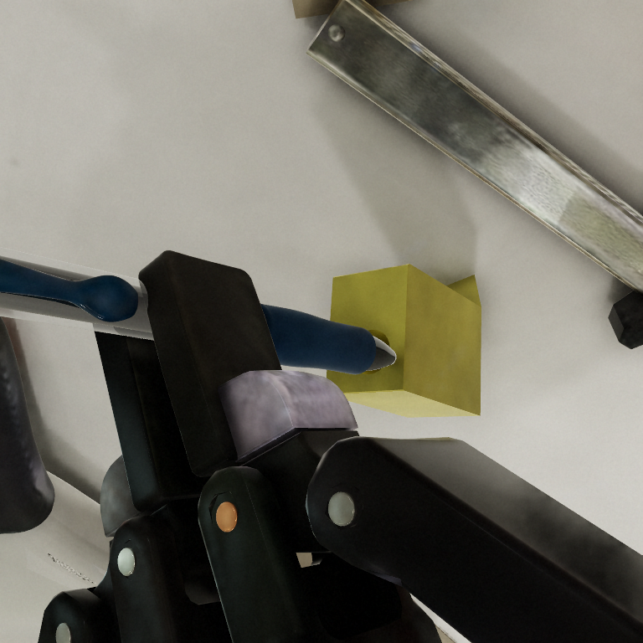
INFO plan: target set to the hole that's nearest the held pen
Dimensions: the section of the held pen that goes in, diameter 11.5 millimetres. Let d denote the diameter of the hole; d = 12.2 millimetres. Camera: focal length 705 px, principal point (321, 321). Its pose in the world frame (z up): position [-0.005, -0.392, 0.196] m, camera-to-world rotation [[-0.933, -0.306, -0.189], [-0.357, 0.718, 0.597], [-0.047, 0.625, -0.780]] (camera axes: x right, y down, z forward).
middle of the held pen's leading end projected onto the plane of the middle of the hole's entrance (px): (391, 358)
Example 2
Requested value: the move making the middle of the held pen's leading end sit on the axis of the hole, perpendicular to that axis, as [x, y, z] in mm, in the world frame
[4.5, 3.6, -4.2]
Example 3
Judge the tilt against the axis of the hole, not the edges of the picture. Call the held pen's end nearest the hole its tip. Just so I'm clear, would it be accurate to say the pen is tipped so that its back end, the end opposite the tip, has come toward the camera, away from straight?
Yes
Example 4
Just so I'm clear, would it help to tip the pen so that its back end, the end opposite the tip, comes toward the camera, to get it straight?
No
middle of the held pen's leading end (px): (390, 357)
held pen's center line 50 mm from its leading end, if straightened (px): (261, 307)
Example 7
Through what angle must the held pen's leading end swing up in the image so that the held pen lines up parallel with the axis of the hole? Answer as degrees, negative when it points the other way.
-5.3
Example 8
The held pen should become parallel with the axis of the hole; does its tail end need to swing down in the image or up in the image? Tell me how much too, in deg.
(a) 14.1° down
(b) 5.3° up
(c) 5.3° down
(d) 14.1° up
b
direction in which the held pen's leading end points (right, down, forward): [0.59, 0.14, 0.79]
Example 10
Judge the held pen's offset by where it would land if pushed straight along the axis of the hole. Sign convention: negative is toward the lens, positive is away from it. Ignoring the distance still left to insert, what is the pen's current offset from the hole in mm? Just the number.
-7.1
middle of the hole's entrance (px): (370, 351)
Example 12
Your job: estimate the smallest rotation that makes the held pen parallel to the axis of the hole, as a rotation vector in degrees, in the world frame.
[3, 5, -2]
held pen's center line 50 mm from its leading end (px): (262, 331)
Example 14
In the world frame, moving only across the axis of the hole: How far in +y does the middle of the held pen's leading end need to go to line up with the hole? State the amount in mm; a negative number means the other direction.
3.6
